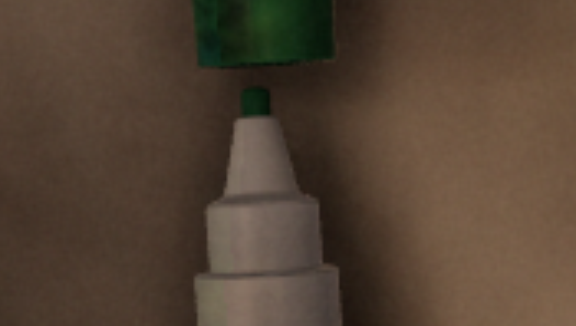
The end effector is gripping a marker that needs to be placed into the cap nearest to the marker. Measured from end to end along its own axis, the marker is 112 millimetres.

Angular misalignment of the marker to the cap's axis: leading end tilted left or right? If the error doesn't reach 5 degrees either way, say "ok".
ok
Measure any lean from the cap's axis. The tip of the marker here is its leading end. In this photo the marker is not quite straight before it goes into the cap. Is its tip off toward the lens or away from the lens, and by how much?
Away from the lens, 7°
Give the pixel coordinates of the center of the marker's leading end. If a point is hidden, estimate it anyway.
[255, 87]
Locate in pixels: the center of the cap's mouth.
[267, 65]
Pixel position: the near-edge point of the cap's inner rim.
[267, 63]
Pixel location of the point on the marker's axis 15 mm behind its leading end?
[262, 213]
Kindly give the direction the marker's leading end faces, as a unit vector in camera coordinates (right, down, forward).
[-0.06, -1.00, -0.08]
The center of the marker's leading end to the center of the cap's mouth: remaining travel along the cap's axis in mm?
2.6 mm
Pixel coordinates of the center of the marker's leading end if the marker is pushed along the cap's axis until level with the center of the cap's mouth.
[253, 65]
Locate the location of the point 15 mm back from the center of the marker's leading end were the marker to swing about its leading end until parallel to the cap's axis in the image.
[264, 212]
